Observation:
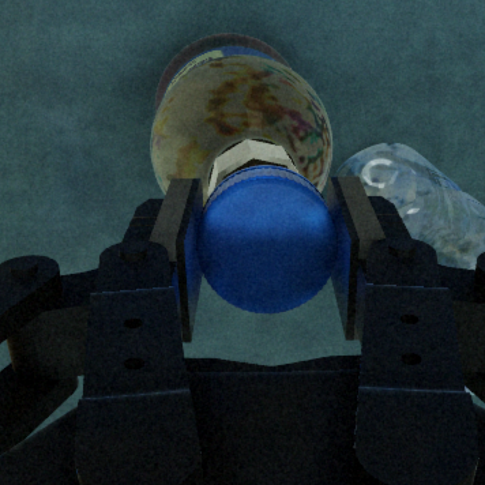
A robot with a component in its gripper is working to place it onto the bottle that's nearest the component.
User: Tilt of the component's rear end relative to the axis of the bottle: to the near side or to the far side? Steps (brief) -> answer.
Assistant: If it were straight, the component would be seen about 22° from end-on
It's seen about 11° from end-on
Its rear end leans 22 - 11 = 11° to the near side, so its leading end points to the far side
Answer: near side

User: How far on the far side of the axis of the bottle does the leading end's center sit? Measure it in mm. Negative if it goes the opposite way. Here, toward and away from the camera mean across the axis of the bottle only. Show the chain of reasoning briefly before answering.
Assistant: Leading end at (265, 230), bottle at (259, 201)
Gap along the axis ≈ 13.3 mm
Pushed straight on, it lands at (259, 212)
Its miss has a component of 10.3 px to the far side
Scale that way ≈ 3.78 px/mm
Offset = 10.3 / 3.78 = 2.7 mm
Answer: 2.7

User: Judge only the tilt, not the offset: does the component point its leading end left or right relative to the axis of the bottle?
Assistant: right

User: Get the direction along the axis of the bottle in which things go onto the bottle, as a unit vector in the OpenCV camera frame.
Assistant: [-0.13, -0.28, 0.95]

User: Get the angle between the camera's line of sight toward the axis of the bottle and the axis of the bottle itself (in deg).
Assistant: 19°

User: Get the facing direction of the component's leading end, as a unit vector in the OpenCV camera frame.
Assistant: [-0.04, -0.12, 0.99]

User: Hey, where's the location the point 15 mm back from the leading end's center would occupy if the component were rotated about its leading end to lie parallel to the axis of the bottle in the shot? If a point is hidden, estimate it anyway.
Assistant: (273, 255)

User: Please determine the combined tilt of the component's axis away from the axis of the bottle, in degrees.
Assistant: 11°
